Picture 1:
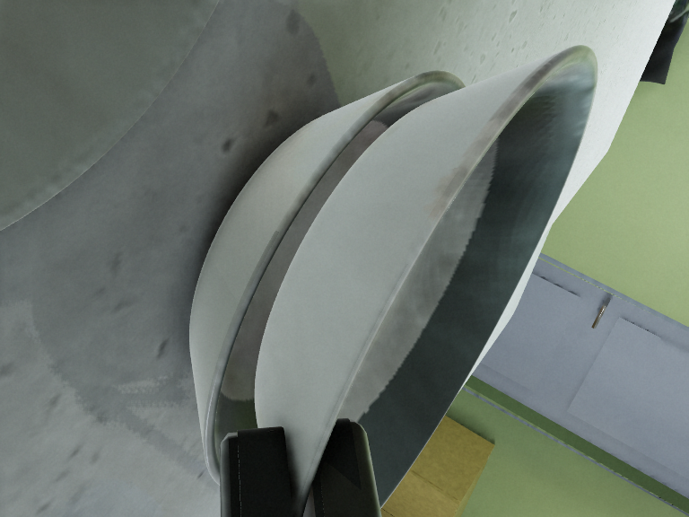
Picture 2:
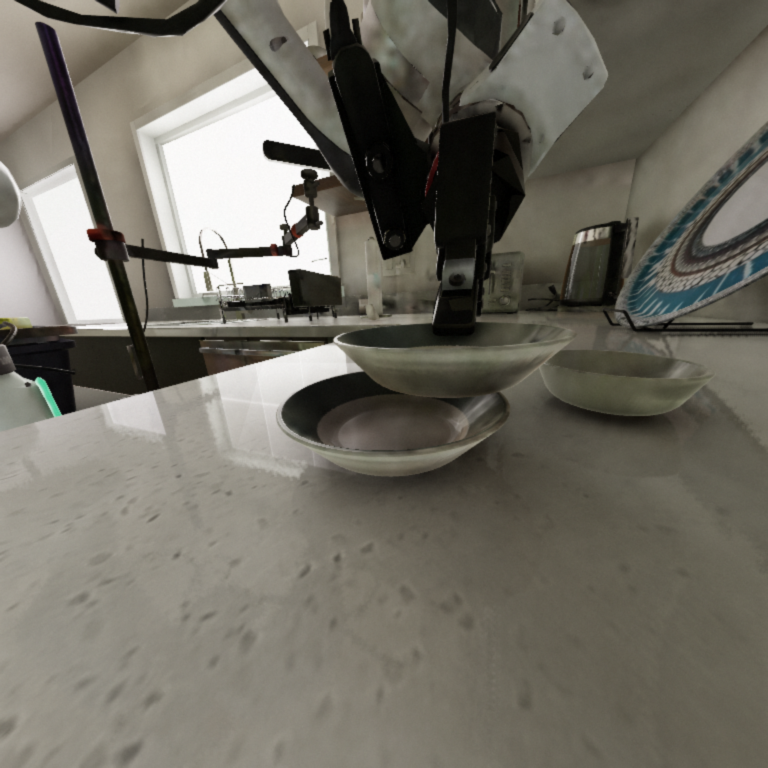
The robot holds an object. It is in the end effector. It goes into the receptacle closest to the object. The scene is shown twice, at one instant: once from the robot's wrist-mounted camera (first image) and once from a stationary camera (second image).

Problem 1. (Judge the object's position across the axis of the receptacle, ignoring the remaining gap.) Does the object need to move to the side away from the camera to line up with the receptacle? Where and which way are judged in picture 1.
Yes
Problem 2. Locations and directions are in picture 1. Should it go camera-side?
No.
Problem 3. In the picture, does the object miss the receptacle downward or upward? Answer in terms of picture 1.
It misses upward in the picture.
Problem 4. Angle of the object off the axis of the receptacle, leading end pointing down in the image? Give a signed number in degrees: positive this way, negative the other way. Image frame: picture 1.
0
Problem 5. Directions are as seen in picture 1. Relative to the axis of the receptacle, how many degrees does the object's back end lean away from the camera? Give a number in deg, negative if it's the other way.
0
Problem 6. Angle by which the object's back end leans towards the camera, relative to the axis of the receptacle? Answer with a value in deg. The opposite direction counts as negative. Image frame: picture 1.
0
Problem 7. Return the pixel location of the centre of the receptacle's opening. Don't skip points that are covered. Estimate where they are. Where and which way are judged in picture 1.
(359, 288)
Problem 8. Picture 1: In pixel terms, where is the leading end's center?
(356, 265)
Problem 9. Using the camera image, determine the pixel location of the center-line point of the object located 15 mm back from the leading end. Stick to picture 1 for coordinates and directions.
(434, 307)
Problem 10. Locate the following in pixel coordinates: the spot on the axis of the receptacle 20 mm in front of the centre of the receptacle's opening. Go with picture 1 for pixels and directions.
(447, 336)
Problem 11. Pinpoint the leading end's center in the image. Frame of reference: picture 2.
(443, 378)
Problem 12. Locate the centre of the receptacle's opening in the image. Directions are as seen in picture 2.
(391, 395)
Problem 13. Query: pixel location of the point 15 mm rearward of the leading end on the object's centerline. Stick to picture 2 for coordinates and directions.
(443, 343)
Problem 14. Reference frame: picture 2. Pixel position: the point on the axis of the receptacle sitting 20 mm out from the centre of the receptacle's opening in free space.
(390, 347)
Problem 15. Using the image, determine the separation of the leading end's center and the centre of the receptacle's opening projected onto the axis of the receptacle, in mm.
4.9
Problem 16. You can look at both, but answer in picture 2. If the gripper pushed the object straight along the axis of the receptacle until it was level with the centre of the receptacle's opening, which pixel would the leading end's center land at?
(442, 388)
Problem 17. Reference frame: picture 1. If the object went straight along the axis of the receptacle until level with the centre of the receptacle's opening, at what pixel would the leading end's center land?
(332, 252)
